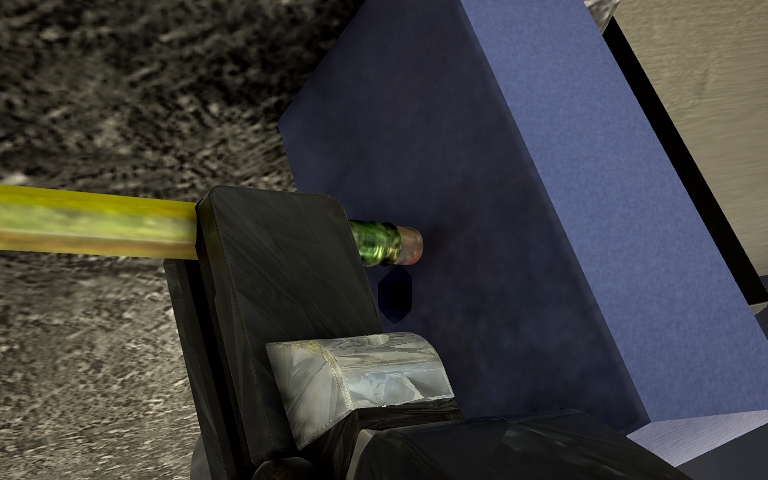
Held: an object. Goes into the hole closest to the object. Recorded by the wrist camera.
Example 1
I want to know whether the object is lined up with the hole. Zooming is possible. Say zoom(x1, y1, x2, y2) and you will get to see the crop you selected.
zoom(340, 120, 590, 370)
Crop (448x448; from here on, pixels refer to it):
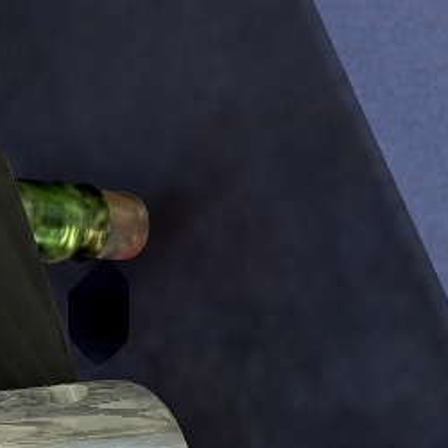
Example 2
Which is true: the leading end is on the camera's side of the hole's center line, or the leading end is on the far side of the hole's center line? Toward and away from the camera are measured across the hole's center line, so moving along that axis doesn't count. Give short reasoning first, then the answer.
Leading end at (131, 226), hole at (97, 309)
Gap along the axis ≈ 2.9 mm
Pushed straight in, it lands at (155, 228)
Its miss has a component of 53.5 px towards the camera
Scale that way ≈ 6.56 px/mm
Offset = 53.5 / 6.56 = 8.2 mm
=> camera's side
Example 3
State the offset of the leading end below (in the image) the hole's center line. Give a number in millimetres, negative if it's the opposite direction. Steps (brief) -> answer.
Leading end at (131, 226), hole at (97, 309)
Gap along the axis ≈ 2.9 mm
Pushed straight in, it lands at (155, 228)
Its miss has a component of 84.0 px up in the image
Scale that way ≈ 10.44 px/mm
Offset = 84.0 / 10.44 = 8.0 mm
=> -8.0
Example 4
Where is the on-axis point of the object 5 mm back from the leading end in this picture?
(89, 223)
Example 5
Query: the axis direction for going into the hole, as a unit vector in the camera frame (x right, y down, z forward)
[0.80, 0.06, 0.60]
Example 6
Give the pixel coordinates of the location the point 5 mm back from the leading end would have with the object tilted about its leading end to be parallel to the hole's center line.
(88, 223)
